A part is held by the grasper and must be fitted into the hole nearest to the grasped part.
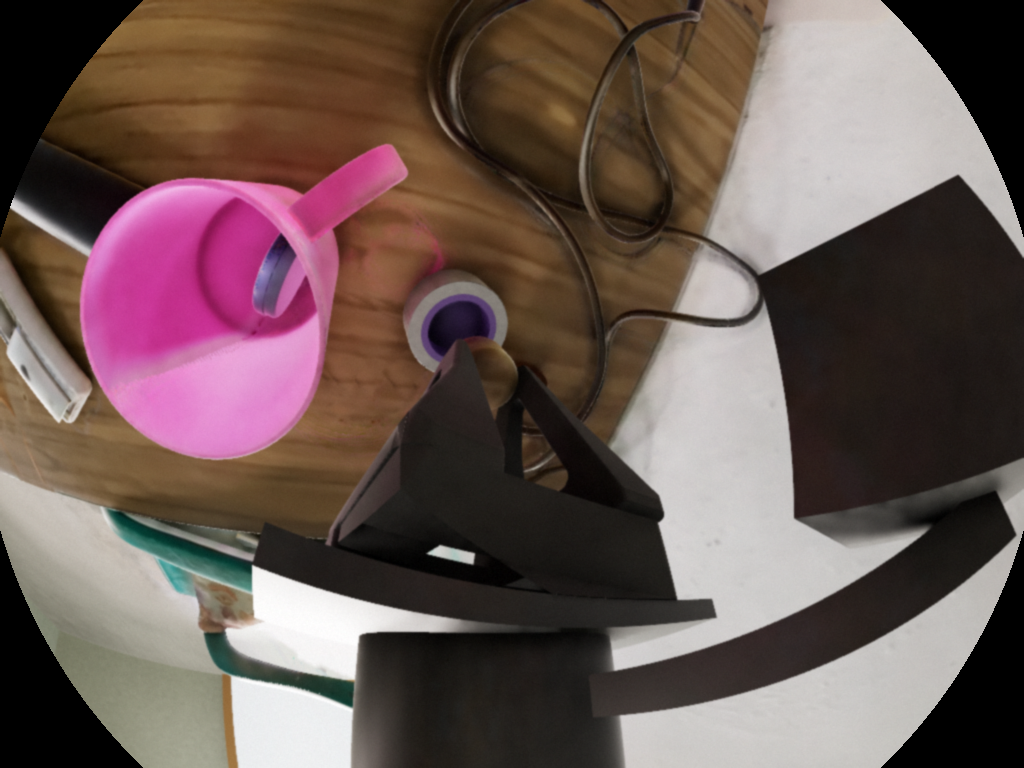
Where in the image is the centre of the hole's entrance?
[459, 330]
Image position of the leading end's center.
[474, 366]
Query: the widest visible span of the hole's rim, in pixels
64 px
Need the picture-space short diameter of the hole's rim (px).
56 px
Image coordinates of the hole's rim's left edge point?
[427, 336]
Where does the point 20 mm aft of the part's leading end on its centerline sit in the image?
[486, 381]
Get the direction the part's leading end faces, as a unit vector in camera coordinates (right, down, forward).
[-0.30, -0.33, 0.90]
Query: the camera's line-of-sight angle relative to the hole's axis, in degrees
26.5°
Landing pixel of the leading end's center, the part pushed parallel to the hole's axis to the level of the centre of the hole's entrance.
[456, 335]
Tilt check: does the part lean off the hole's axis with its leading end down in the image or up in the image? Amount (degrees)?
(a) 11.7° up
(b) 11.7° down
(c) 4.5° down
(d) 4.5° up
b
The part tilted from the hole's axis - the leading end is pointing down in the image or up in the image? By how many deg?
Down, 11.7°
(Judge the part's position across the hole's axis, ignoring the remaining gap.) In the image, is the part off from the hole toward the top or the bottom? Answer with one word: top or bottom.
bottom
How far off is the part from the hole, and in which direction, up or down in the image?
1.9 mm down
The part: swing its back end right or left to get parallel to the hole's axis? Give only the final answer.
Right
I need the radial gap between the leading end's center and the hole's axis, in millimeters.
2.6 mm
